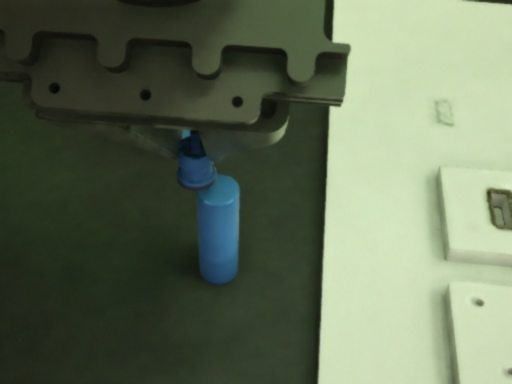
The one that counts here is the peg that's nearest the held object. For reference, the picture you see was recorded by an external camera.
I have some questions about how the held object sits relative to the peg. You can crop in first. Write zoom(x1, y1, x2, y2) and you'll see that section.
zoom(120, 110, 270, 260)
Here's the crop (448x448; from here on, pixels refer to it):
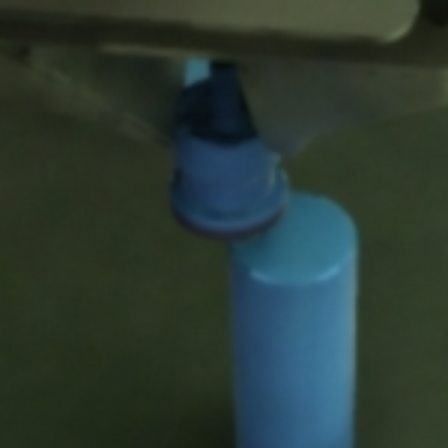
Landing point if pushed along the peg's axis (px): [230, 230]

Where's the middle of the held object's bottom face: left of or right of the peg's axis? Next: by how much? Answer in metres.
0.0076 m left

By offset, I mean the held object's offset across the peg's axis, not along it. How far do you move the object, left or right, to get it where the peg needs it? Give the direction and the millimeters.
7.6 mm right

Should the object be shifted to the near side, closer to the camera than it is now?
Yes
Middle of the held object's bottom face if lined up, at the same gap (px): [291, 208]
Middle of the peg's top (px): [292, 235]
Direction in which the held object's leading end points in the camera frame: [-0.04, 0.72, 0.69]
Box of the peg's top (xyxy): [227, 190, 356, 282]

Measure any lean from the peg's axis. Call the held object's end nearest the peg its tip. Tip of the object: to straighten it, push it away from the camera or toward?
Away

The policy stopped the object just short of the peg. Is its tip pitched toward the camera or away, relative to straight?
Its tip is pitched toward the camera.
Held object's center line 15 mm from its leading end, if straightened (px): [225, 112]
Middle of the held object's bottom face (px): [229, 203]
